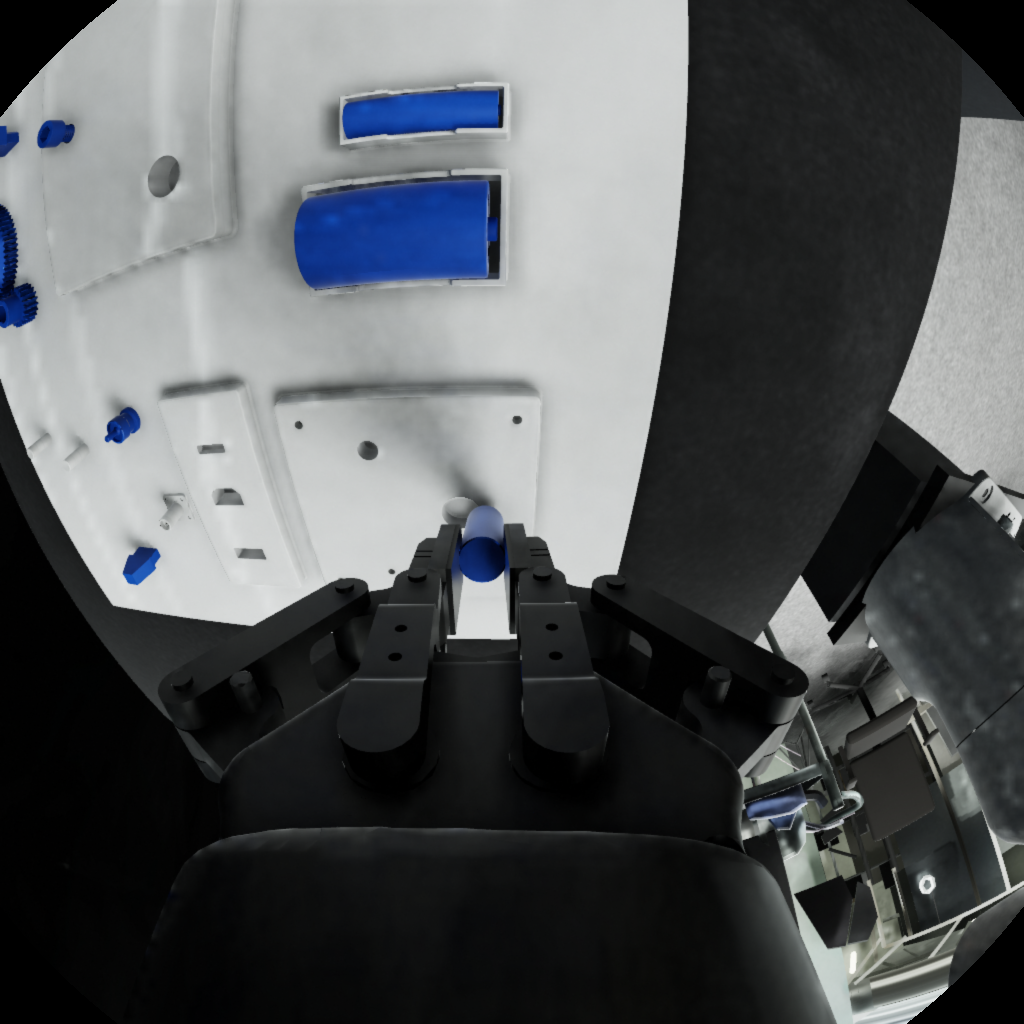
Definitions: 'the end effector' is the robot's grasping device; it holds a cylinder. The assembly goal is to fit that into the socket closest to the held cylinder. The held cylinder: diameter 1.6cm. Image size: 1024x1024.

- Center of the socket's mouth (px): [460, 513]
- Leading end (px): [485, 523]
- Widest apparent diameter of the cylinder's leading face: 37 px
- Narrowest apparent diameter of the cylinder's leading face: 36 px
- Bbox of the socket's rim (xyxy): [441, 497, 480, 528]
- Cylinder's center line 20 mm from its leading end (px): [484, 536]
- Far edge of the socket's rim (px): [460, 528]
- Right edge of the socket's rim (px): [480, 514]
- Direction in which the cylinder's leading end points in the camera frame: [-0.04, -0.22, 0.97]
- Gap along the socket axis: 7 mm
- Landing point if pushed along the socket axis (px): [485, 514]
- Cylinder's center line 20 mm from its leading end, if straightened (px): [484, 554]
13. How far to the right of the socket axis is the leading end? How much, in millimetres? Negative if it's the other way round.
11
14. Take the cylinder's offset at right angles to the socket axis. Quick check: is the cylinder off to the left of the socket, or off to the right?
It's off to the right.
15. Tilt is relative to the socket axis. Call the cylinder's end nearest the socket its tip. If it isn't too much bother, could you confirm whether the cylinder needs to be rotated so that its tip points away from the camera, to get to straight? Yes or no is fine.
No
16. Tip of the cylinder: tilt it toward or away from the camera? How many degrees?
Toward, 24°
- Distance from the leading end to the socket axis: 11 mm
